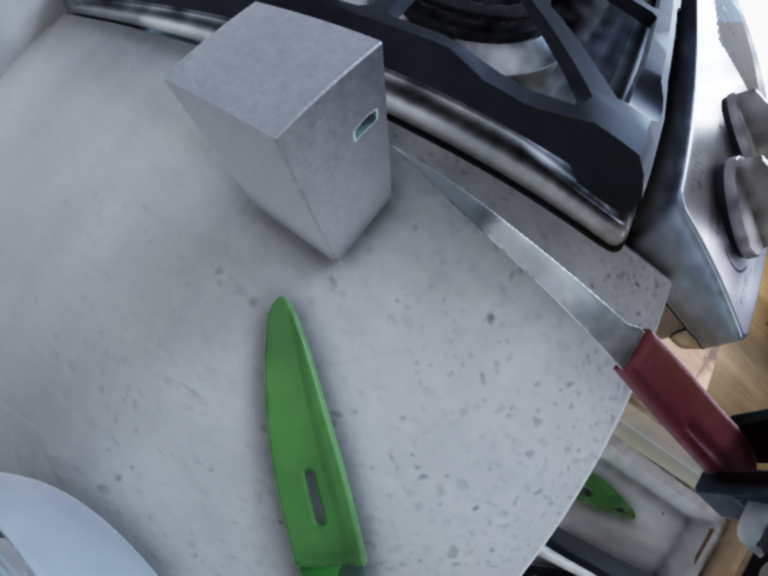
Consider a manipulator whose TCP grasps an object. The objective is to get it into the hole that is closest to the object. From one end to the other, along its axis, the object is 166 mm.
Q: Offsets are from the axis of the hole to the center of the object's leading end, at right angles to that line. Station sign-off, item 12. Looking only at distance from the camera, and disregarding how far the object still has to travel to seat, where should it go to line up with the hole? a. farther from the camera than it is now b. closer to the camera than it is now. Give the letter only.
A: a

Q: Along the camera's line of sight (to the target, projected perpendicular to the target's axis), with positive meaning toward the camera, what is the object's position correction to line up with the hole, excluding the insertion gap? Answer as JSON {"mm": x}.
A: {"mm": -7.4}

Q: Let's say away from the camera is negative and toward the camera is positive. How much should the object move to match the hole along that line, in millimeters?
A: -7.4 mm

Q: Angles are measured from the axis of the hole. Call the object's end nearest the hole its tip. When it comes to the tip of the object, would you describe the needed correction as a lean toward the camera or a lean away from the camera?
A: Away

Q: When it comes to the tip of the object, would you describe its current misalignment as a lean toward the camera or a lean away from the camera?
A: Toward

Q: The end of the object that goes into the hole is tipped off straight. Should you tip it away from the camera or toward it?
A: away

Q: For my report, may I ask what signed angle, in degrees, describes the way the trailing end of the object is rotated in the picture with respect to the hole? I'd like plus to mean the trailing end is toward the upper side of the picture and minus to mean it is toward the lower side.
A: -6°
